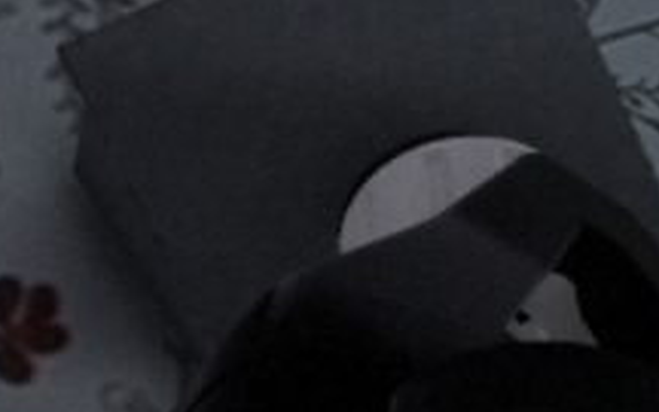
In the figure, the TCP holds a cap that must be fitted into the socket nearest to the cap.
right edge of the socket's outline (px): (562, 240)
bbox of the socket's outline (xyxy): [337, 131, 562, 353]
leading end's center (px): (466, 240)
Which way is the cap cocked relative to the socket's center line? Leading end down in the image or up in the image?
up
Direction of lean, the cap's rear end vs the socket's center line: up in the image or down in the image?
down
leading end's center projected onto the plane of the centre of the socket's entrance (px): (453, 209)
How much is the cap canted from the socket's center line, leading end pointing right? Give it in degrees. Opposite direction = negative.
-1.0
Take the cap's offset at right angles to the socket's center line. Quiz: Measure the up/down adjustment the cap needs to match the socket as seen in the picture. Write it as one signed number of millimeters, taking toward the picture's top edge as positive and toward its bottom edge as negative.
-4.4 mm
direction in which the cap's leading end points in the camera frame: [-0.15, -0.52, 0.84]
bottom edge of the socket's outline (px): (451, 354)
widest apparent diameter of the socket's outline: 228 px
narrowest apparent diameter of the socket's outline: 220 px
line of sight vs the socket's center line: 12.6°
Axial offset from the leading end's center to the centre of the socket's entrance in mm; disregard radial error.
Can't tell exactly from nearly end-on: roughly 5 to 23 mm. A side view would help.
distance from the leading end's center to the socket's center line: 4.4 mm
